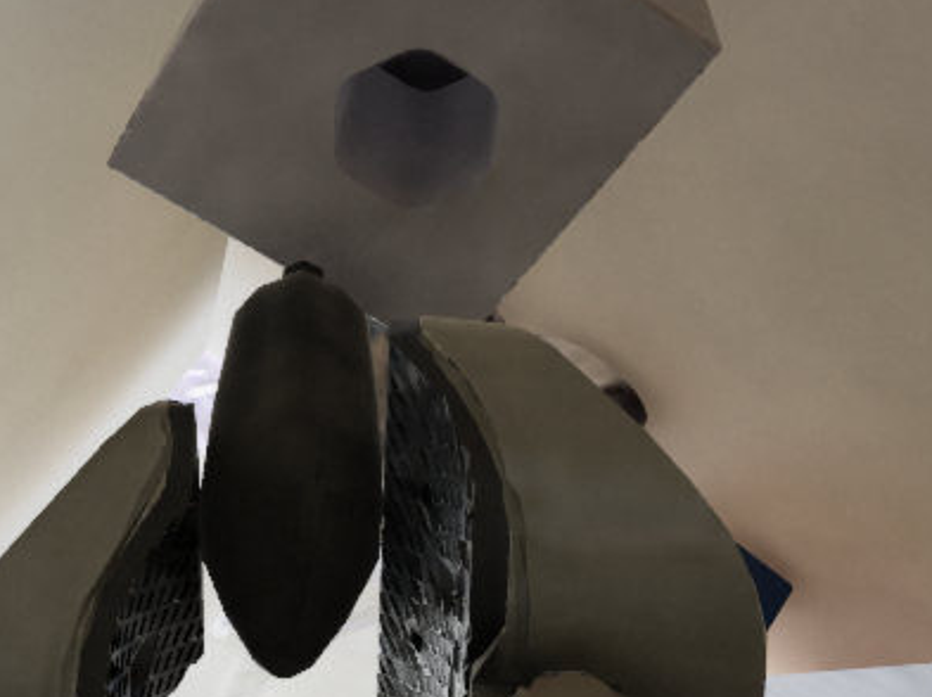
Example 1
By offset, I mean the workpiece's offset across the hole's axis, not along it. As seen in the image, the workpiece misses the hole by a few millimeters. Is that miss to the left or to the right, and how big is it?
To the left, 10 mm

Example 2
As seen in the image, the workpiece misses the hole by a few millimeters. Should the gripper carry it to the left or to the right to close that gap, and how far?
To the right, 10 mm

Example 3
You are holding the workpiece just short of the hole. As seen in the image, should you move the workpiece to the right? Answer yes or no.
Yes

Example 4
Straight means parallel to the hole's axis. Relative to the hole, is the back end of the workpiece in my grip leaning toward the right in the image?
Yes

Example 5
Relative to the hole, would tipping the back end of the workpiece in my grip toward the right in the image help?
No

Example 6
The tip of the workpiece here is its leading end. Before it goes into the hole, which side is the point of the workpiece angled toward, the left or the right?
It's angled toward the left.

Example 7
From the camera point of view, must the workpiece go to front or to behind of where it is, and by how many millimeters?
To front, 18 mm

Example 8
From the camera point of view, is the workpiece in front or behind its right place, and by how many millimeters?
Behind, 18 mm

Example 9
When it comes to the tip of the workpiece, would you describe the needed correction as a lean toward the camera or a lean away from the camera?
Away

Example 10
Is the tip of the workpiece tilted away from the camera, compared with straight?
No
